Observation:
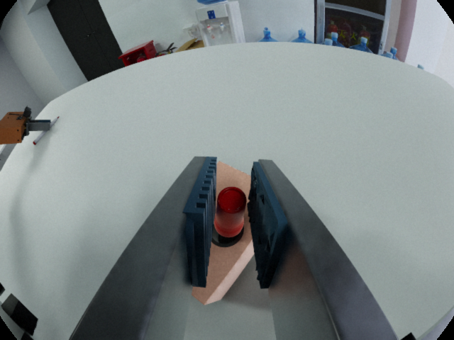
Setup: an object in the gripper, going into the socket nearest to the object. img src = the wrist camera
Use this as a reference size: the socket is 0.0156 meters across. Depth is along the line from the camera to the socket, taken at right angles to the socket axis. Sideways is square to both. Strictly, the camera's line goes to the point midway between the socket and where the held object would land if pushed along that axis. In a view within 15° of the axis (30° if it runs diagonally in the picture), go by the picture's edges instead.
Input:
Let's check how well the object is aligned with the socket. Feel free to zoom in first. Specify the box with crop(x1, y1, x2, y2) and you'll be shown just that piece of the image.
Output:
crop(180, 170, 280, 270)
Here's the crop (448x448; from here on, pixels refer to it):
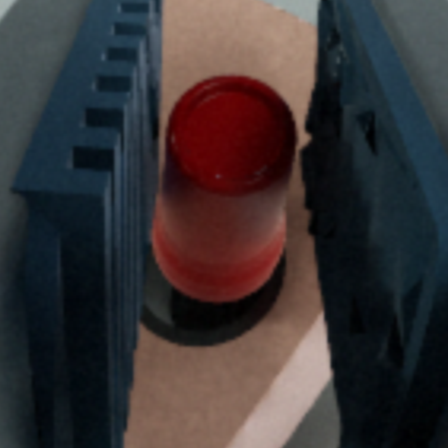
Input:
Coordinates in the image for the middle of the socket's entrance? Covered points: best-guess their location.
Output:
(201, 265)
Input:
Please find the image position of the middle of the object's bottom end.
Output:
(217, 241)
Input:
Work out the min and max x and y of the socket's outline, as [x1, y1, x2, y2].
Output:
[135, 201, 269, 331]
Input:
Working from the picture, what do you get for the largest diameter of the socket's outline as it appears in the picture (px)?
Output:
136
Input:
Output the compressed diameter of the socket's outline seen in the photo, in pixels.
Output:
127
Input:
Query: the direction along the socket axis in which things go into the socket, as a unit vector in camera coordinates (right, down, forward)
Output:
[0.18, 0.56, 0.81]
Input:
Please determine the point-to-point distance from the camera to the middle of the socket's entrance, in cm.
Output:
9.6 cm
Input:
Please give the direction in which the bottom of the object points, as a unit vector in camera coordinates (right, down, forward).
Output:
[-0.03, 0.52, 0.85]
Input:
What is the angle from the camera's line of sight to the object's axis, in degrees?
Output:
15
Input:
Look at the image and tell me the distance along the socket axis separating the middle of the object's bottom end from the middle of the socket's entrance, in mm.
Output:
3
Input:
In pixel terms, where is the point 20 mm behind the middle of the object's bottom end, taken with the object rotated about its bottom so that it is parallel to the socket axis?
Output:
(177, 172)
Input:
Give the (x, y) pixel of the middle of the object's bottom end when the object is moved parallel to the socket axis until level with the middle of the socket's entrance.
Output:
(221, 248)
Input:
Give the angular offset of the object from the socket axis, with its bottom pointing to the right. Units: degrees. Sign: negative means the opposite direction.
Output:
-9
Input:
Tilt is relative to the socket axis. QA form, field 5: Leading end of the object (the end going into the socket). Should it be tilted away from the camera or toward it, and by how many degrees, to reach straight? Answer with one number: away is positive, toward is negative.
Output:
-9°
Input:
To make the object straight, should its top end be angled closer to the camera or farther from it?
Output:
It should be angled farther from the camera.
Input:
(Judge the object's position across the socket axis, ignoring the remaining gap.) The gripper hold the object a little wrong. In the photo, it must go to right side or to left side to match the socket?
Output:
Left side
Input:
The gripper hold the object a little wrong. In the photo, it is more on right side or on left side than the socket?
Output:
Right side
